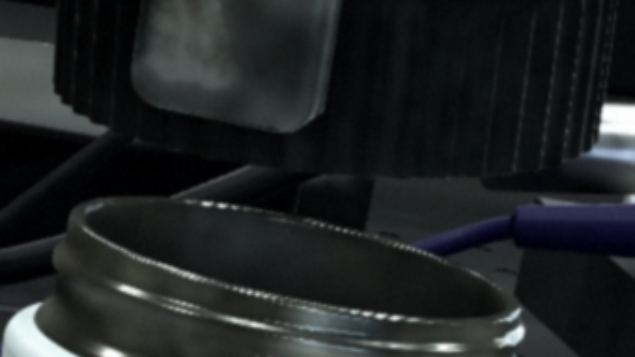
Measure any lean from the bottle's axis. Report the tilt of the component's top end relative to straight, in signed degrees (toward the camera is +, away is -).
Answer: +4°
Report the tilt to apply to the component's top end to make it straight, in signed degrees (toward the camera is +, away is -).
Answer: -4°
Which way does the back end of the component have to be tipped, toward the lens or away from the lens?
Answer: Away from the lens
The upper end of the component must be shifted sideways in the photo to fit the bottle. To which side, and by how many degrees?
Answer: Right, 6°
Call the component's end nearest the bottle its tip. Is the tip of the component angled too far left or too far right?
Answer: Too far right
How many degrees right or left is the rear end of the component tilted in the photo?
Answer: 6° left.
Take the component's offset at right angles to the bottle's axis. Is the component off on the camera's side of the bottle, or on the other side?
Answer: the other side
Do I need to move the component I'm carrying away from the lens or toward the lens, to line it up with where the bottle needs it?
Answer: I need to move it toward the lens.
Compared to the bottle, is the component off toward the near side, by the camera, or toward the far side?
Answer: Toward the far side, 4 mm.
